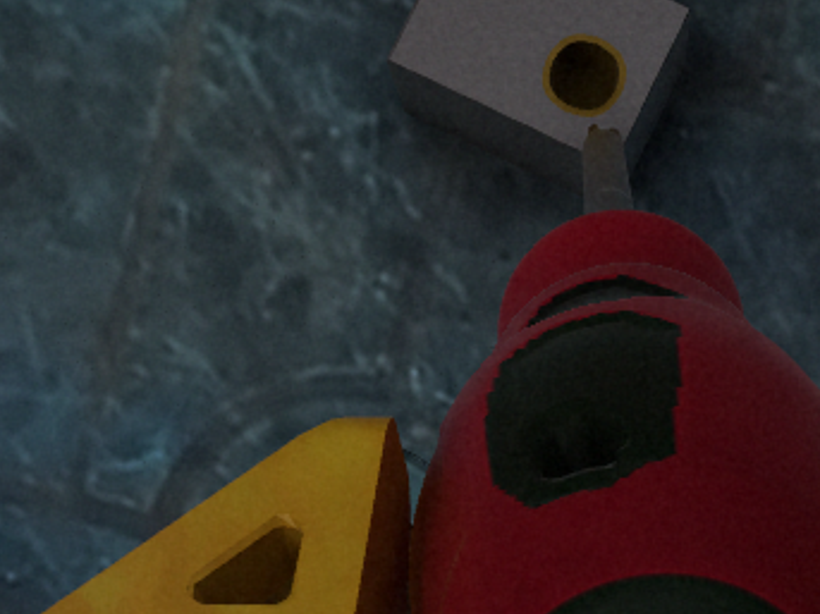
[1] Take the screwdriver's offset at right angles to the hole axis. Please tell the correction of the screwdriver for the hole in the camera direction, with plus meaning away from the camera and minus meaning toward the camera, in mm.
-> +9.7 mm
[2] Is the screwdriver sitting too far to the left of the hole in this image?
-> No
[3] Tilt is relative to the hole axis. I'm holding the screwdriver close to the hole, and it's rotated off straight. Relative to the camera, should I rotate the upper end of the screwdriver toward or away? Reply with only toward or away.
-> away
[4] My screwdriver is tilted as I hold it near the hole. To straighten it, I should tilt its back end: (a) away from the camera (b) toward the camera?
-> a
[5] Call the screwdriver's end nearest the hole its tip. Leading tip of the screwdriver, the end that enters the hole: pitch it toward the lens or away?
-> Toward the lens
